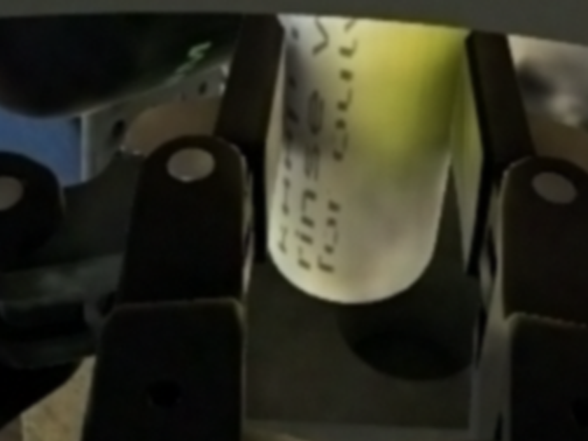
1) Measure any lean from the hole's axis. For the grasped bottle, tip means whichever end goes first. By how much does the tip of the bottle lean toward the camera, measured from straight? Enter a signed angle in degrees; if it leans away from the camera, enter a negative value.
4°

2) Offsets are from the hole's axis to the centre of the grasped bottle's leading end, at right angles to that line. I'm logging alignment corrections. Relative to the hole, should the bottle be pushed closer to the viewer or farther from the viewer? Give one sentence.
It should be pushed farther from the viewer.

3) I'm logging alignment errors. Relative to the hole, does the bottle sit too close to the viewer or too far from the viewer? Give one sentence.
It sits too close to the viewer.

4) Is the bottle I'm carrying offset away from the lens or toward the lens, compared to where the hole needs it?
It's offset toward the lens.

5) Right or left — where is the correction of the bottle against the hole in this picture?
Right

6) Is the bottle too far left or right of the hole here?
left
